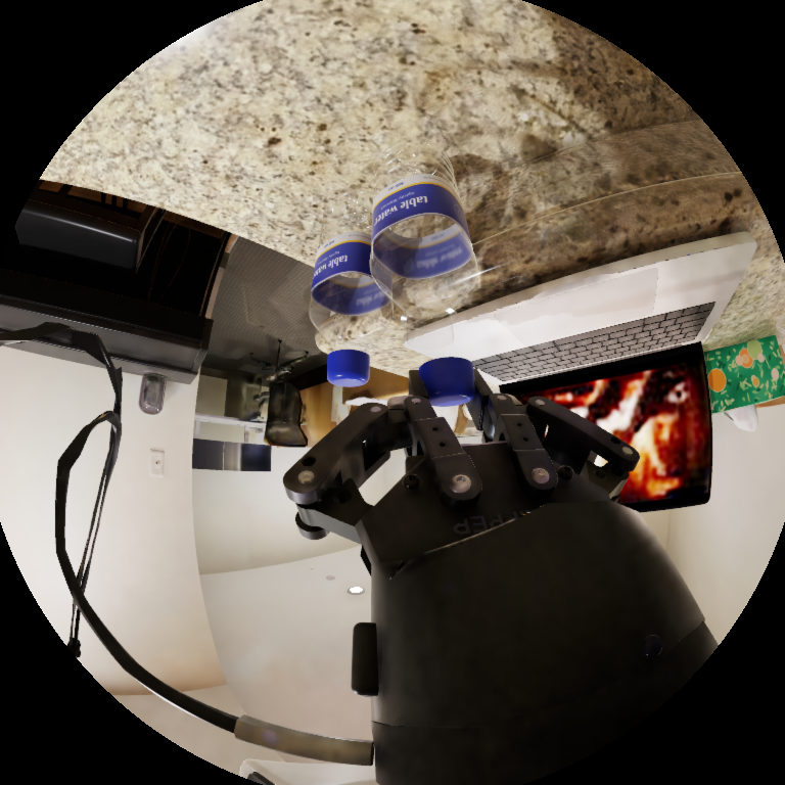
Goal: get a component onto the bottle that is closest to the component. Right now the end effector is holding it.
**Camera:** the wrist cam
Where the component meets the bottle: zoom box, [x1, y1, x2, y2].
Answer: [390, 290, 520, 420]
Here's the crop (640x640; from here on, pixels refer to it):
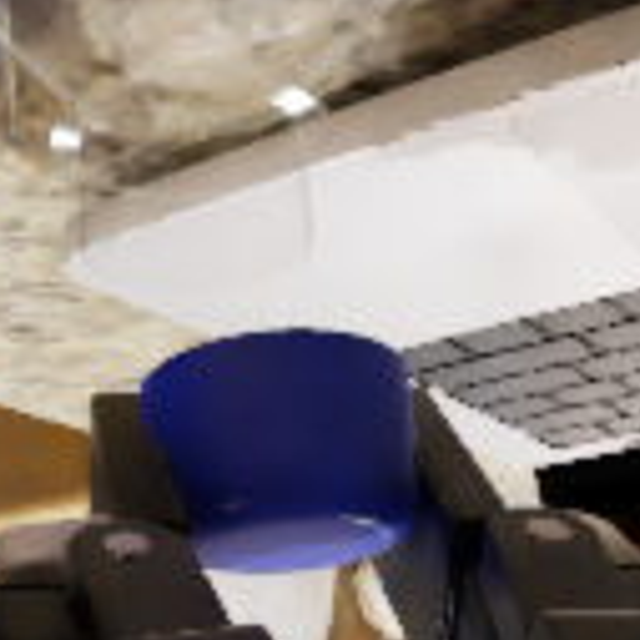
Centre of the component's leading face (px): (273, 381)
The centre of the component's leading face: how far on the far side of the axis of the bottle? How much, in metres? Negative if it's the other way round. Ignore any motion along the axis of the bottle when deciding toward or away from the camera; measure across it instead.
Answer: 0.0135
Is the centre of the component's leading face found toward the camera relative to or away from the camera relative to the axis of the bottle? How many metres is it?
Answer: Away, 0.0135 m
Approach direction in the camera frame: [-0.02, -0.98, 0.22]
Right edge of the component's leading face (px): (406, 371)
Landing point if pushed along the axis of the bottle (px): (267, 291)
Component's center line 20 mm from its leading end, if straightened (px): (284, 551)
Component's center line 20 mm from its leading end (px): (288, 548)
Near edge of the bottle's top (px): (191, 203)
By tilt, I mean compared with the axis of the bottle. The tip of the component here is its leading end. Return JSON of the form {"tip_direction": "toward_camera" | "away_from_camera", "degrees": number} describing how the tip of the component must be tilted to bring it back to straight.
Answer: {"tip_direction": "toward_camera", "degrees": 4}
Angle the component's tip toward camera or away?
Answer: toward
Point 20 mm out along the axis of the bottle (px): (208, 427)
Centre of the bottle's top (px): (198, 251)
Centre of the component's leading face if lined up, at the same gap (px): (204, 348)
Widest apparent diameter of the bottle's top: 229 px
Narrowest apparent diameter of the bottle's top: 89 px
